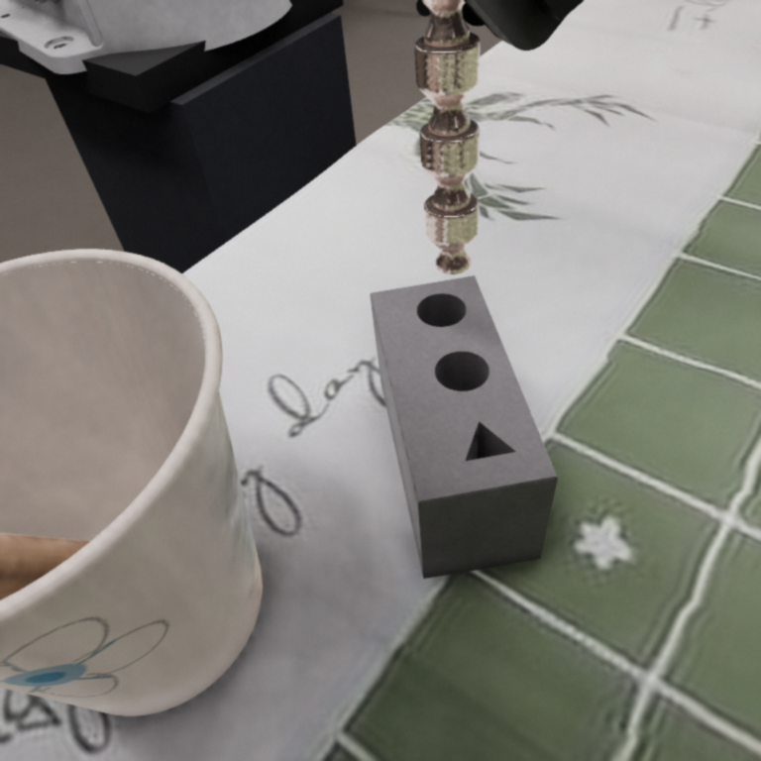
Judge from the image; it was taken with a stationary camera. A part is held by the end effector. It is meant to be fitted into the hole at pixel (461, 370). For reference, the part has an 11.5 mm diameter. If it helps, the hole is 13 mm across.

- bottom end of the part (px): [453, 265]
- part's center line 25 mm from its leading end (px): [450, 160]
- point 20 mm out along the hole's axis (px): [462, 308]
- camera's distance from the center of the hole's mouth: 15.8 cm
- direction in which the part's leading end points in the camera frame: [0.10, 0.72, 0.69]
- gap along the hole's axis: 22.6 mm
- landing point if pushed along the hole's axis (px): [453, 336]

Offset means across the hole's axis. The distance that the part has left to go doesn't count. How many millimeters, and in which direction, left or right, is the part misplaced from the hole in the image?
2.2 mm, left

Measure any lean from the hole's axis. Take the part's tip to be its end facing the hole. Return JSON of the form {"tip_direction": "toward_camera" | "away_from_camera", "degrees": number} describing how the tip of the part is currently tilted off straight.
{"tip_direction": "toward_camera", "degrees": 4}

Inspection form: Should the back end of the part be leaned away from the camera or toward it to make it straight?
The back end should be leaned 4° toward the camera.

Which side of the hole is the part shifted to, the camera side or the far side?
The far side, 11.6 mm.

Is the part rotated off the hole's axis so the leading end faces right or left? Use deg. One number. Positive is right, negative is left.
+1
